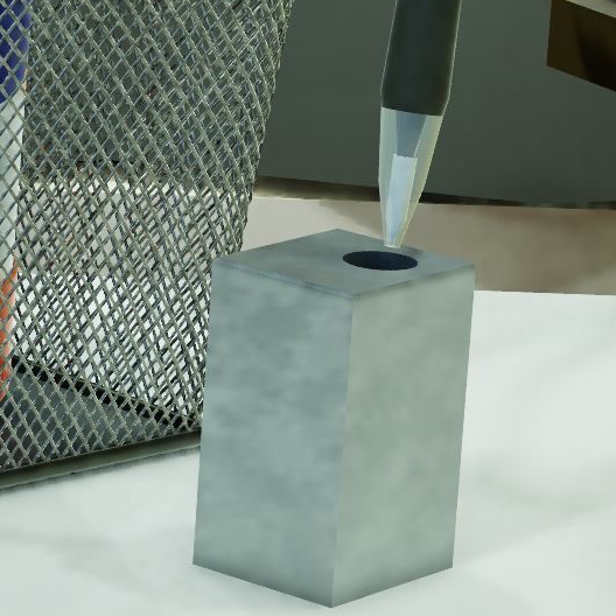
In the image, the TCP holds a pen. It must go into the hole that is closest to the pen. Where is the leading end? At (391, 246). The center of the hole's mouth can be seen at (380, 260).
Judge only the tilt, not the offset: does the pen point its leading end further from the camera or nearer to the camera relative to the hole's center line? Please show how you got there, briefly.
If it were straight, the pen would be seen about 76° from end-on
It's seen about 85° from end-on
Its top leans 85 - 76 = 9° further from the camera, so its leading end points nearer to the camera
Answer: nearer
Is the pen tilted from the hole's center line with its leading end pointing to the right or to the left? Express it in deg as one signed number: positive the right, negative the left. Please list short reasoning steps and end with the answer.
Leading end at (391, 246)
30 mm back along its center line: (420, 56)
If it were straight, that would be at (405, 59)
The difference has a component of 14.6 px to the right
At about 6.43 px/mm, that's 14.6 / 6.43 = 2.3 mm
Its top leans asin(2.3 / 30) = 4° that way, so its leading end points to the left
Answer: -4
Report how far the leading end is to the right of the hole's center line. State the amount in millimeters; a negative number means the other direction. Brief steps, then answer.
Leading end at (391, 246), hole at (380, 260)
Gap along the axis ≈ 2.0 mm
Pushed straight in, it lands at (390, 258)
Its miss has a component of 10.5 px to the right
Scale that way ≈ 6.41 px/mm
Offset = 10.5 / 6.41 = 1.6 mm
Answer: 1.6
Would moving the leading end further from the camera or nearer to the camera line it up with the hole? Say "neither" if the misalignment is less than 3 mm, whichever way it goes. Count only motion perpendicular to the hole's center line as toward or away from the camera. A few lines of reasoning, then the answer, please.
Leading end at (391, 246), hole at (380, 260)
Gap along the axis ≈ 2.0 mm
Pushed straight in, it lands at (390, 258)
Its miss has a component of 2.8 px further from the camera
Scale that way ≈ 1.57 px/mm
Offset = 2.8 / 1.57 = 1.8 mm
Answer: neither
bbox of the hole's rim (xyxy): [342, 250, 418, 270]
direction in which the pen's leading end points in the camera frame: [-0.15, 0.99, 0.05]
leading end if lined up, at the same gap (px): (381, 248)
